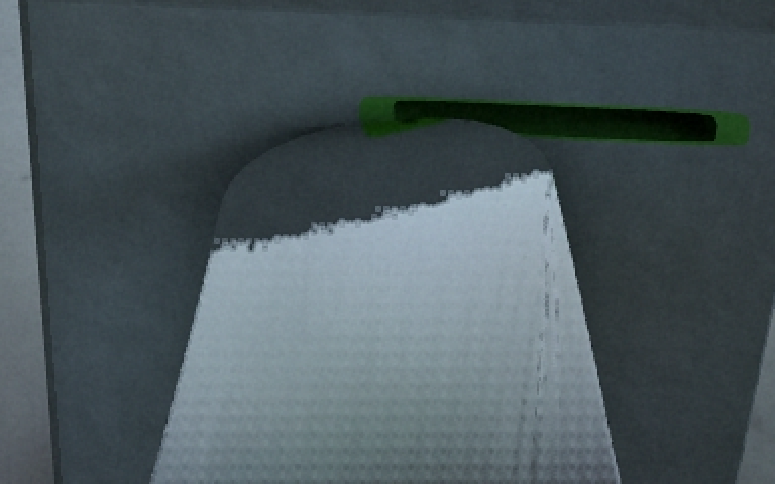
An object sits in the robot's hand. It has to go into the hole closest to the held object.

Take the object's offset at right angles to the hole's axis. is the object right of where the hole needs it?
no
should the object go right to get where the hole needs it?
yes
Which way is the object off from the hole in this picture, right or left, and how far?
Left, 15.4 mm
